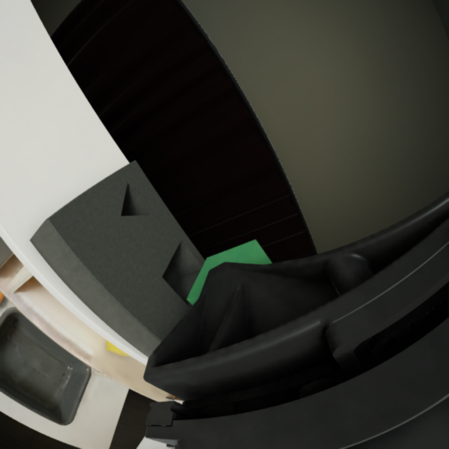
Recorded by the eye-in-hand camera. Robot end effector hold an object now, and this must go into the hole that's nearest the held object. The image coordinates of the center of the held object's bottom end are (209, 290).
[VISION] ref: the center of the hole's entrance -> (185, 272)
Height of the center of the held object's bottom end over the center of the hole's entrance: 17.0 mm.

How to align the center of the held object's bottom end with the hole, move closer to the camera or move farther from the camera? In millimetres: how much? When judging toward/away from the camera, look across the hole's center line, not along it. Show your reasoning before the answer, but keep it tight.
Leading end at (209, 290), hole at (185, 272)
Gap along the axis ≈ 17.0 mm
Pushed straight in, it lands at (189, 295)
Its miss has a component of 2.4 px closer to the camera
Scale that way ≈ 0.84 px/mm
Offset = 2.4 / 0.84 = 2.9 mm
So: 2.9 mm farther
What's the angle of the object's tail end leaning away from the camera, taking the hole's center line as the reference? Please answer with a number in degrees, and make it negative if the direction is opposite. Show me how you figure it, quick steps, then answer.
Leading end at (209, 290)
10 mm back along its center line: (221, 287)
If it were straight, that would be at (223, 286)
The difference has a component of 1.3 px closer to the camera
At about 0.74 px/mm, that's 1.3 / 0.74 = 1.8 mm
Its tail end leans asin(1.8 / 10) = 10° that way, so its leading end points farther from the camera
So: -10
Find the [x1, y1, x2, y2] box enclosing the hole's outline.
[162, 239, 202, 307]
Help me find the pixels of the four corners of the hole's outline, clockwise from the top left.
(181, 239), (202, 268), (189, 307), (162, 277)
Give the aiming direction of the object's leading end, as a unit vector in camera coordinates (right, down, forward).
[-0.78, 0.36, 0.52]
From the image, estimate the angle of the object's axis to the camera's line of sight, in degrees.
50
